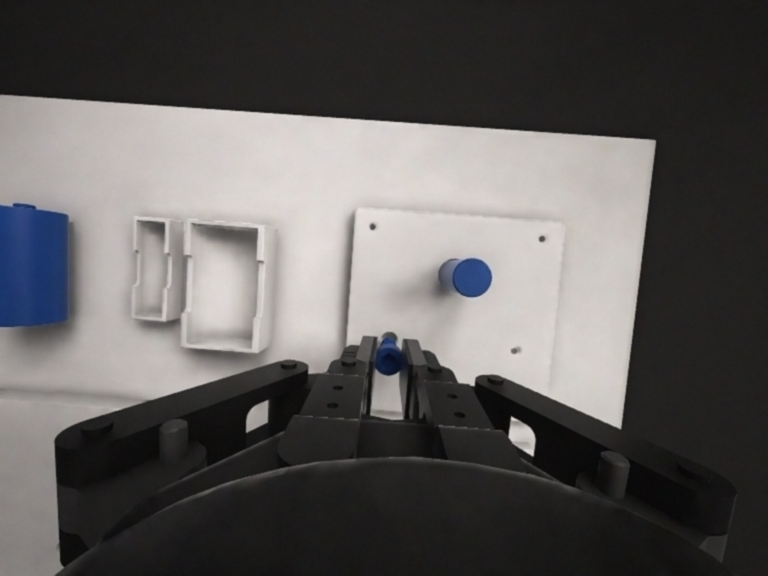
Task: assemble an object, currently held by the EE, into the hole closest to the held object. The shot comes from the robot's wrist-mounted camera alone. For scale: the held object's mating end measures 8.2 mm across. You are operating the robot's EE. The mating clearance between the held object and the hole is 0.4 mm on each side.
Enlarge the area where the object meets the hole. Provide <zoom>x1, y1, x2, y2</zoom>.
<zoom>340, 300, 440, 400</zoom>
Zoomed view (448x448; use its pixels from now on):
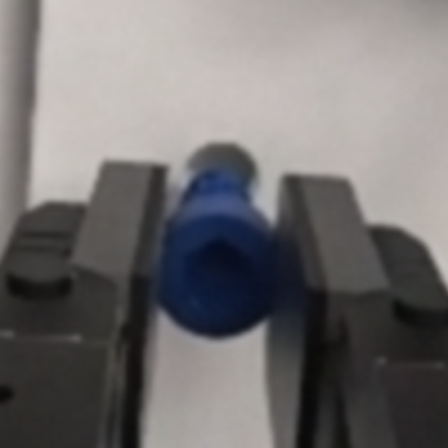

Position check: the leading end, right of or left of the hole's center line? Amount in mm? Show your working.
Leading end at (216, 203), hole at (220, 180)
Gap along the axis ≈ 5.8 mm
Pushed straight in, it lands at (216, 192)
Its miss has a component of 3.9 px left
Scale that way ≈ 8.25 px/mm
Offset = 3.9 / 8.25 = 0.5 mm
=> 0.5 mm left

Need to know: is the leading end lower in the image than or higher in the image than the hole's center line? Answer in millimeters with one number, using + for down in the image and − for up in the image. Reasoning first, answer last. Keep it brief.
Leading end at (216, 203), hole at (220, 180)
Gap along the axis ≈ 5.8 mm
Pushed straight in, it lands at (216, 192)
Its miss has a component of 12.8 px down in the image
Scale that way ≈ 8.16 px/mm
Offset = 12.8 / 8.16 = 1.6 mm
=> 1.6

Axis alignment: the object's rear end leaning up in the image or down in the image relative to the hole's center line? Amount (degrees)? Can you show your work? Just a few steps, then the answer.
Leading end at (216, 203)
20 mm back along its center line: (217, 253)
If it were straight, that would be at (215, 247)
The difference has a component of 5.5 px down in the image
At about 9.45 px/mm, that's 5.5 / 9.45 = 0.6 mm
Its rear end leans asin(0.6 / 20) = 2° that way, so its leading end points up in the image
=> 2° down
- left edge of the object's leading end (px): (181, 203)
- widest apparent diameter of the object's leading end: 71 px
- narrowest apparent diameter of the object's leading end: 68 px
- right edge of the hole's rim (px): (258, 180)
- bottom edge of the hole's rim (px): (220, 217)
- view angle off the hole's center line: 12°
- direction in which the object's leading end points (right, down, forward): [0.01, -0.09, 1.00]
